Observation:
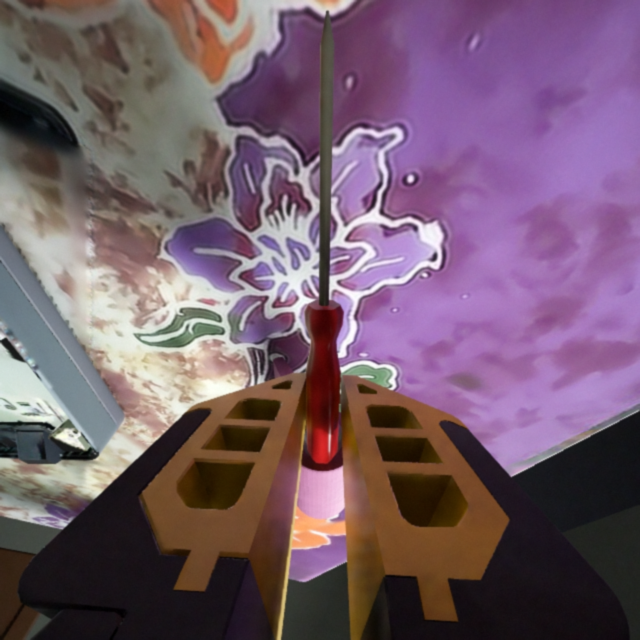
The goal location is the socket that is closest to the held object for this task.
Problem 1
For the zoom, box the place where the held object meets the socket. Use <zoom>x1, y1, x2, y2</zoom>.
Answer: <zoom>210, 370, 390, 550</zoom>
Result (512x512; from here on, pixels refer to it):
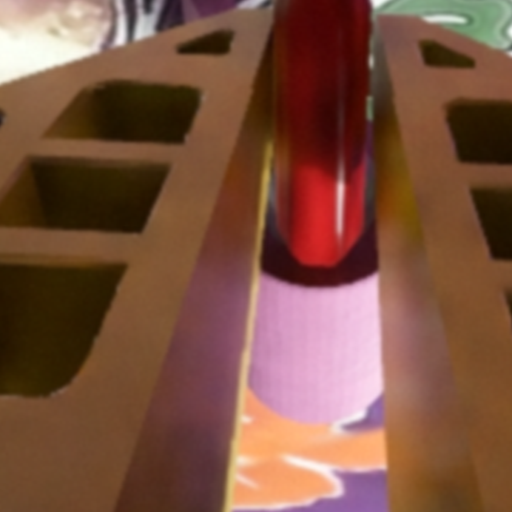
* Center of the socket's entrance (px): [319, 187]
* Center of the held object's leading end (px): [319, 243]
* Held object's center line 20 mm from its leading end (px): [320, 118]
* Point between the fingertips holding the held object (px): [322, 43]
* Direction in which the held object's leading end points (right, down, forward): [-0.01, 0.92, 0.39]
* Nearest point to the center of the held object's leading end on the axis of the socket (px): [319, 176]
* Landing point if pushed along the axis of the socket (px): [319, 254]

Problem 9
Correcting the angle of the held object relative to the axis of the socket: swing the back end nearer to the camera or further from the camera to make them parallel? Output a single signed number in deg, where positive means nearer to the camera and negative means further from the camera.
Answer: 12

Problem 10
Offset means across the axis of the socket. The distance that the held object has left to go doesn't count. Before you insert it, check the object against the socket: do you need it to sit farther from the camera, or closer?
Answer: Farther

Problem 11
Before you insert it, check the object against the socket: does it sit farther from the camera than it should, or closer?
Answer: Closer
